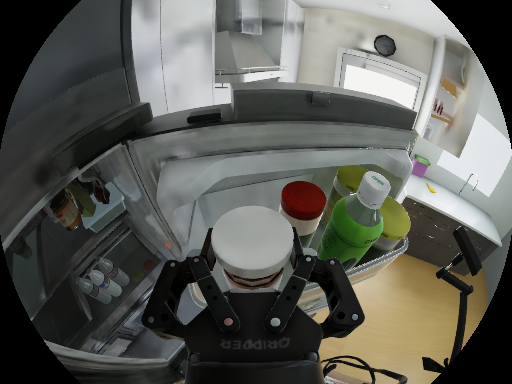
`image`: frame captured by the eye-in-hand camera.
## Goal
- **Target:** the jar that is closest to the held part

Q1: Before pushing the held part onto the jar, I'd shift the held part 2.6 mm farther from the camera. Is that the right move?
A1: No. Swing the held part's top 4 deg closer to the camera, pivoting on its leading end. Then make that move, and slide it straight on.

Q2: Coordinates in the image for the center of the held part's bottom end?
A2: [252, 243]

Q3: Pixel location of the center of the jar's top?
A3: [252, 252]

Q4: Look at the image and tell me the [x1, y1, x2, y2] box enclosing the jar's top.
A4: [221, 227, 284, 281]

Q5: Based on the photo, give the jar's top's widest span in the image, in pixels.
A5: 63 px

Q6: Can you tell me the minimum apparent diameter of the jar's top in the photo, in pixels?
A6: 54 px

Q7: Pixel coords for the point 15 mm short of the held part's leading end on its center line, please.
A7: [252, 233]

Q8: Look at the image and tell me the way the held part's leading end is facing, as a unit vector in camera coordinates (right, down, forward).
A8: [-0.01, 0.79, 0.61]

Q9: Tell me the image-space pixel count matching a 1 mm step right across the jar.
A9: 1.0

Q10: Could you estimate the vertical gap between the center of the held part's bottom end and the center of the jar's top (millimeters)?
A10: 22.7 mm

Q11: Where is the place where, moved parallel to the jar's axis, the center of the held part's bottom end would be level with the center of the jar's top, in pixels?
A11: [253, 254]
